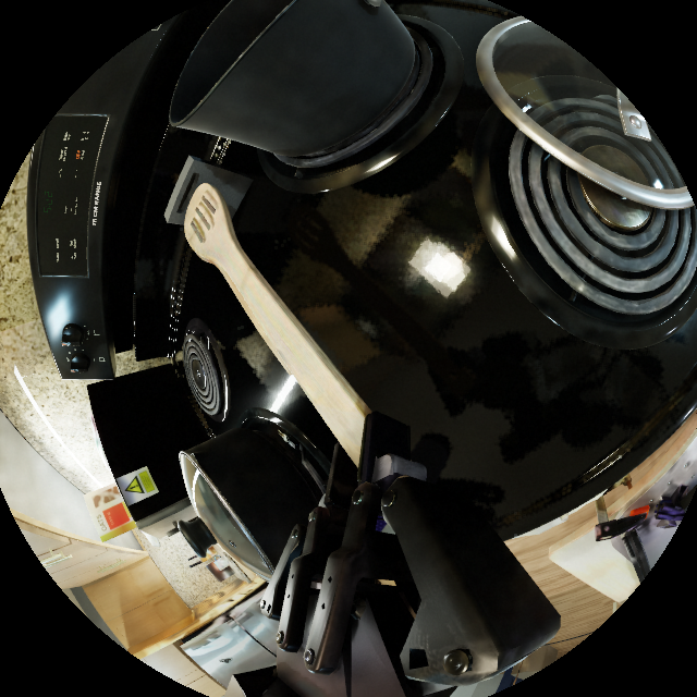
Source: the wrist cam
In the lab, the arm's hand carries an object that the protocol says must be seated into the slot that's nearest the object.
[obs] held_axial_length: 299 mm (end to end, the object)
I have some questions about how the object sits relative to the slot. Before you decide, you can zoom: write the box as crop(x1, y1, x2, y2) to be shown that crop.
crop(120, 150, 290, 320)
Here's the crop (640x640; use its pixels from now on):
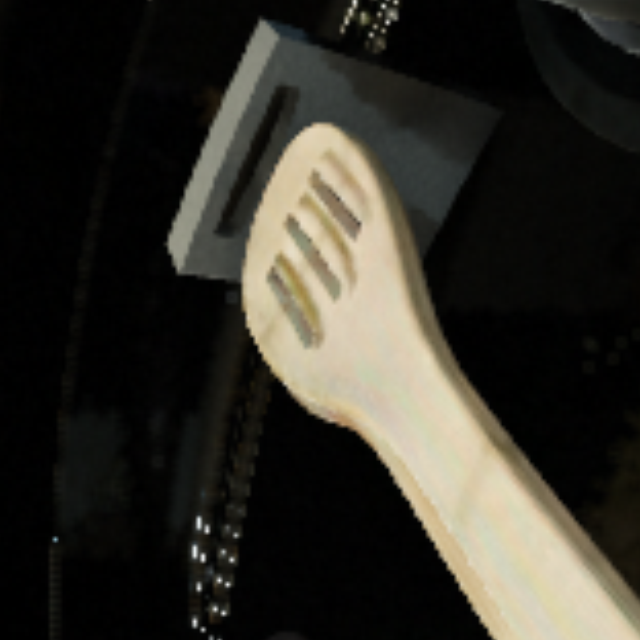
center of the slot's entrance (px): x=258, y=163
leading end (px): x=274, y=188
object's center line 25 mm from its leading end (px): x=296, y=224
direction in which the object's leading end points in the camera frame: [-0.62, -0.73, 0.28]
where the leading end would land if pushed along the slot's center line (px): x=263, y=172

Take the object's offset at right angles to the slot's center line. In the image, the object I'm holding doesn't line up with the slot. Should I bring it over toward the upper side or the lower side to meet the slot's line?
upper

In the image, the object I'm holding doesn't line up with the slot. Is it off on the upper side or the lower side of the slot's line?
lower

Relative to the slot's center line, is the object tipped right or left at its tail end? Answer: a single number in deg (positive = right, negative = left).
-0.7
